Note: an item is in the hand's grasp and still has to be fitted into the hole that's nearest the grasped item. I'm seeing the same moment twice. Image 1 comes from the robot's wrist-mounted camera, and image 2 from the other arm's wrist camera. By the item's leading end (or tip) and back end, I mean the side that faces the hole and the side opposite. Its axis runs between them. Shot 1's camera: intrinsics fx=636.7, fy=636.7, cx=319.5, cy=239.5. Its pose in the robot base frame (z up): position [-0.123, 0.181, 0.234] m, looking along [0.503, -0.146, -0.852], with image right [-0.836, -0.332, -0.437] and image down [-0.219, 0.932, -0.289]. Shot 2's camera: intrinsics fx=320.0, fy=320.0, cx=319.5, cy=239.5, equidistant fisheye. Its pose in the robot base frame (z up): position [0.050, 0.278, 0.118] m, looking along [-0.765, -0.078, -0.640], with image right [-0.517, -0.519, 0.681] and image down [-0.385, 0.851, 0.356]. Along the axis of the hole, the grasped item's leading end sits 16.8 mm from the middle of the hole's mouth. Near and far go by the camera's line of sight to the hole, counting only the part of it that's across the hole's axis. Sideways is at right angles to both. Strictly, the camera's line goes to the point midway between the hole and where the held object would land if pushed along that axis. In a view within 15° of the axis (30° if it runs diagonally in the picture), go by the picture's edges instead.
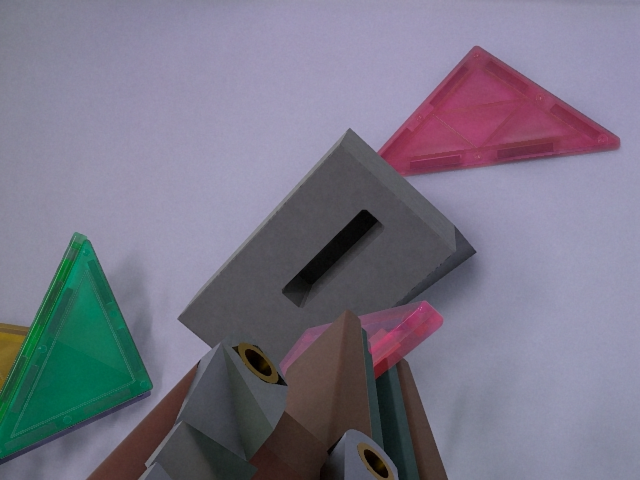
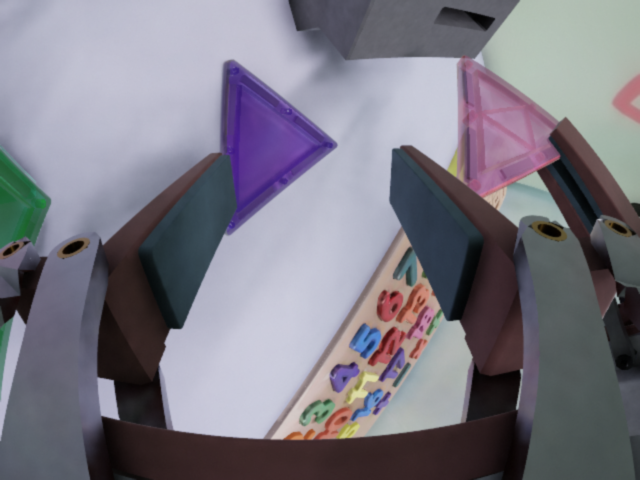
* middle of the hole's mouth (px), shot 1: [331, 260]
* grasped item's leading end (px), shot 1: [314, 335]
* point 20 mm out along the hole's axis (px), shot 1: [320, 288]
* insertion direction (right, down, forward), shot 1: [0.17, -0.37, 0.92]
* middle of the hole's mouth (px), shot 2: [467, 20]
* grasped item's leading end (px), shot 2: [460, 59]
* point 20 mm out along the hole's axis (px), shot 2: [497, 50]
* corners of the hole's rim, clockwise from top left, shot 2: [443, 6], [495, 18], [485, 31], [432, 23]
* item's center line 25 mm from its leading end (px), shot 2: [499, 105]
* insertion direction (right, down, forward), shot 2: [-0.44, -0.87, 0.21]
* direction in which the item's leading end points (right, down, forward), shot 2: [-0.45, -0.87, 0.22]
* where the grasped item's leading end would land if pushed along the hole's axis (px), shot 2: [435, 33]
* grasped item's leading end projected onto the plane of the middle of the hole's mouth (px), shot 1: [323, 309]
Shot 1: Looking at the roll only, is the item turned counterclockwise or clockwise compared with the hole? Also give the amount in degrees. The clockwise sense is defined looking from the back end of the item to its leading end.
clockwise, 1°
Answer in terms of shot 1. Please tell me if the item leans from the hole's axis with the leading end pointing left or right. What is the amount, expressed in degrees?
right, 1°
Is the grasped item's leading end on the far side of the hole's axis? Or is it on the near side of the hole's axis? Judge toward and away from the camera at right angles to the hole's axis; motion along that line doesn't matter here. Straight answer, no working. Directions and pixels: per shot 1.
far side
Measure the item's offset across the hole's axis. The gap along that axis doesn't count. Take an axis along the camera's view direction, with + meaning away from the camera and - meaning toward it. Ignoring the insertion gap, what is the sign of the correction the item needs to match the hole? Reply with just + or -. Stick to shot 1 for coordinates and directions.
-
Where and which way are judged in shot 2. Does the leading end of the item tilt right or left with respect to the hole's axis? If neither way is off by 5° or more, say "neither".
neither
